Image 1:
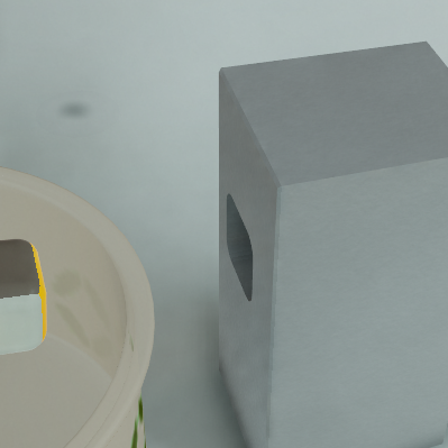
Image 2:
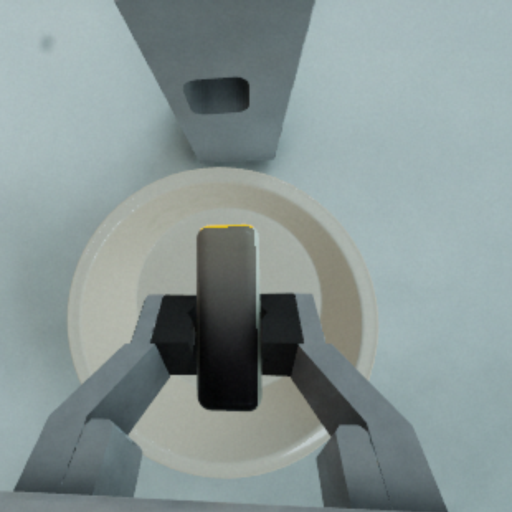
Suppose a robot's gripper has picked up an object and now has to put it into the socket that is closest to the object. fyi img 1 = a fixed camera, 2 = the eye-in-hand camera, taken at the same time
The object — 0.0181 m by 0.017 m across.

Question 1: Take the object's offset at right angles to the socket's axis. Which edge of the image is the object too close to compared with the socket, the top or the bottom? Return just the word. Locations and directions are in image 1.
bottom

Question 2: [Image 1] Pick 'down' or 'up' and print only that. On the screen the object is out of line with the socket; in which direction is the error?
down

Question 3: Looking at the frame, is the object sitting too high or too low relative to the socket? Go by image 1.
Too low

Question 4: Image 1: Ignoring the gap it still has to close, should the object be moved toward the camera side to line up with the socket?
No

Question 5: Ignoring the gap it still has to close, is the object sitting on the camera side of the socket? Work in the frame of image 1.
Yes

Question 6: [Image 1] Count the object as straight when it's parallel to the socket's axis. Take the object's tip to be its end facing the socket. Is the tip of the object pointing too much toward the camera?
No

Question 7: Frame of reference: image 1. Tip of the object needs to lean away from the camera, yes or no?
No

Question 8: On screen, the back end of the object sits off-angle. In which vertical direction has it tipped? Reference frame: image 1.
Up

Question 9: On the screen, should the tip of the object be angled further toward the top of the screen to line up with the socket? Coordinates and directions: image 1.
Yes

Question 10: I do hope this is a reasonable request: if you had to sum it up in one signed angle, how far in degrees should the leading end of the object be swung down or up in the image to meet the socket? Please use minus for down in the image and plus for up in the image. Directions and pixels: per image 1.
+4°
